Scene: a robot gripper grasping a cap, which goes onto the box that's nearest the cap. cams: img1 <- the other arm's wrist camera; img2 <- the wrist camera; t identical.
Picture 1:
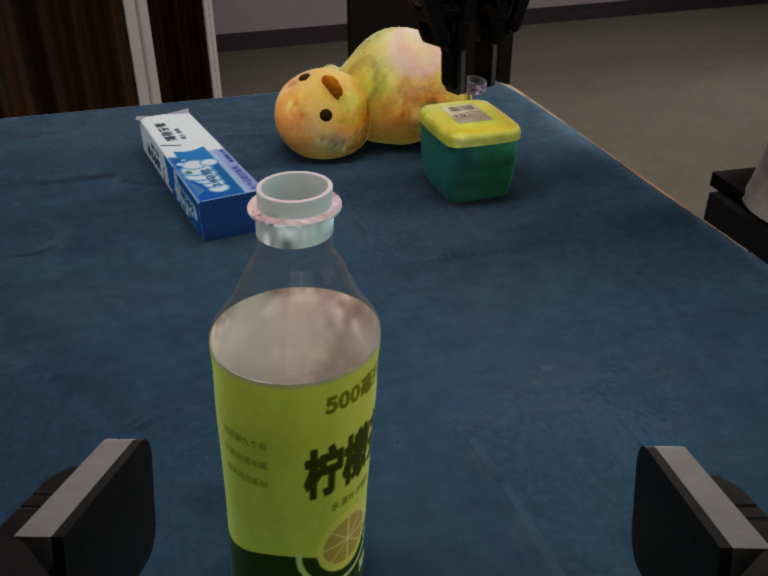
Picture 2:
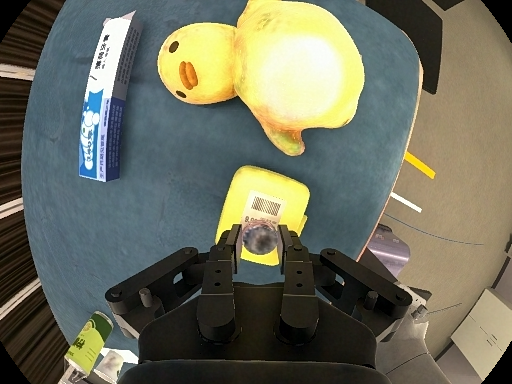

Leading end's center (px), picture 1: (469, 89)
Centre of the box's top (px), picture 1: (468, 113)
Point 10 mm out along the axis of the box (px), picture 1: (469, 103)
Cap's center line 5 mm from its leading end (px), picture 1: (470, 83)
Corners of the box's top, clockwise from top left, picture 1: (424, 104), (482, 98), (516, 123), (453, 131)
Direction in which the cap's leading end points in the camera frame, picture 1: [-0.02, 0.82, 0.58]
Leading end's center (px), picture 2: (259, 235)
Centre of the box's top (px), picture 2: (260, 222)
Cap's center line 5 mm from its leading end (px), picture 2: (259, 238)
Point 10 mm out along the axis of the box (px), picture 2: (261, 227)
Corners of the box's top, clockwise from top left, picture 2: (241, 174), (306, 195), (277, 263), (219, 246)
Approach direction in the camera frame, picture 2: [0.01, -0.24, 0.97]
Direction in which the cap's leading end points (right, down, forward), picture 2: [0.03, -0.30, 0.95]
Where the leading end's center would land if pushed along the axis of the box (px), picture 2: (259, 224)
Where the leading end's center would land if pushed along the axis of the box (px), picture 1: (468, 114)
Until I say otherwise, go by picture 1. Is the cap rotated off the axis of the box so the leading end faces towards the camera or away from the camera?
Away
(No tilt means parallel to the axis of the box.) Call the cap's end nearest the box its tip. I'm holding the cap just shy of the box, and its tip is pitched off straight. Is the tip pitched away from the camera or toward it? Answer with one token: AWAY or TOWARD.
AWAY
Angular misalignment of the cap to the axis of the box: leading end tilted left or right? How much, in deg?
2° left
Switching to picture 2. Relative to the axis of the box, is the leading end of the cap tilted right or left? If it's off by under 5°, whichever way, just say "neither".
neither
